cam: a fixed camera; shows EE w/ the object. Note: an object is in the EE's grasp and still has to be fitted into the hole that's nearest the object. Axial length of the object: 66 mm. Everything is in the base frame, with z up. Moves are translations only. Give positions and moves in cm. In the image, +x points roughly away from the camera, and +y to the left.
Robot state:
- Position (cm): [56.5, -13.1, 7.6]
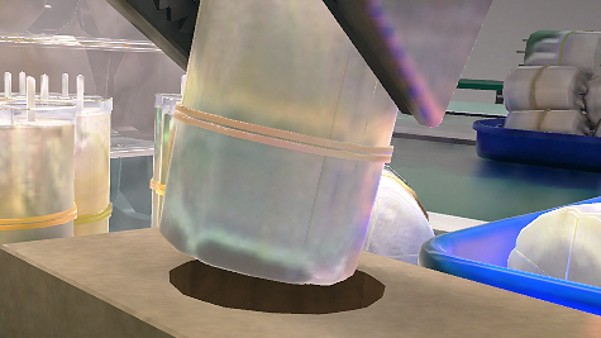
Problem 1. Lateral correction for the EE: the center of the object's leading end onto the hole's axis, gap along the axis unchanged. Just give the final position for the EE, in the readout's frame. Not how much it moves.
[55.9, -13.5, 7.6]
